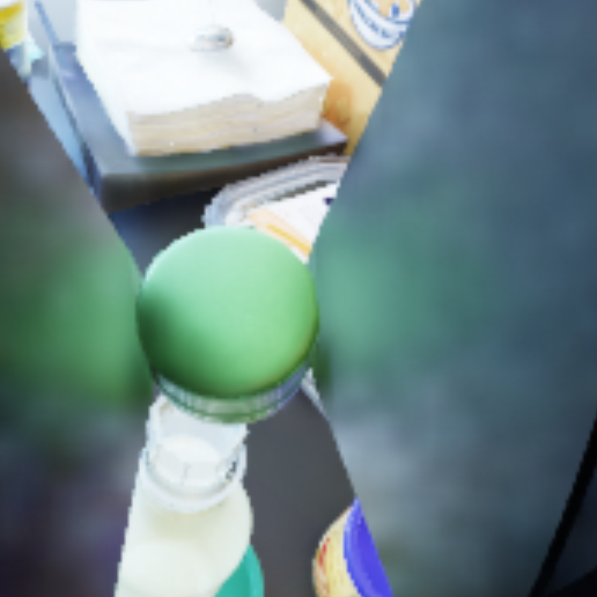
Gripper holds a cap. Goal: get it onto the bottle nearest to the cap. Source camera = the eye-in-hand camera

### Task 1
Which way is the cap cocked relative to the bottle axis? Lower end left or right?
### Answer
Right
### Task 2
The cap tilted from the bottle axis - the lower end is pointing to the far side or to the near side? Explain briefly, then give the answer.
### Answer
Lower end at (228, 344)
10 mm back along its center line: (228, 323)
If it were straight, that would be at (239, 306)
The difference has a component of 17.3 px to the near side
At about 5.56 px/mm, that's 17.3 / 5.56 = 3.1 mm
Its rear end leans asin(3.1 / 10) = 18° that way, so its lower end points to the far side
Final answer: Far side
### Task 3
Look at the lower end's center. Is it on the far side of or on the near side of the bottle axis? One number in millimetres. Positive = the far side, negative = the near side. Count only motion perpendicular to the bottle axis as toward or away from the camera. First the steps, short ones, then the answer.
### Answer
Lower end at (228, 344), bottle at (198, 419)
Gap along the axis ≈ 36.6 mm
Pushed straight on, it lands at (201, 444)
Its miss has a component of 23.2 px to the near side
Scale that way ≈ 4.29 px/mm
Offset = 23.2 / 4.29 = 5.4 mm
Final answer: -5.4
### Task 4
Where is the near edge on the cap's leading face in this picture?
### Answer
(210, 424)
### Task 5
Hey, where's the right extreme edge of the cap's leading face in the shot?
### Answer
(309, 363)
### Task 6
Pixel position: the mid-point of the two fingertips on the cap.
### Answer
(219, 312)
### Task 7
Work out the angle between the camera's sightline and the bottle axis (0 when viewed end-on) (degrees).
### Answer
28
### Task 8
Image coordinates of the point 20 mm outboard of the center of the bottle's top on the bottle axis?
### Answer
(211, 369)
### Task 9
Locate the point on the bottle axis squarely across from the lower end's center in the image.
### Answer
(224, 315)
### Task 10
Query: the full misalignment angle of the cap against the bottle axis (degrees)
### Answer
19
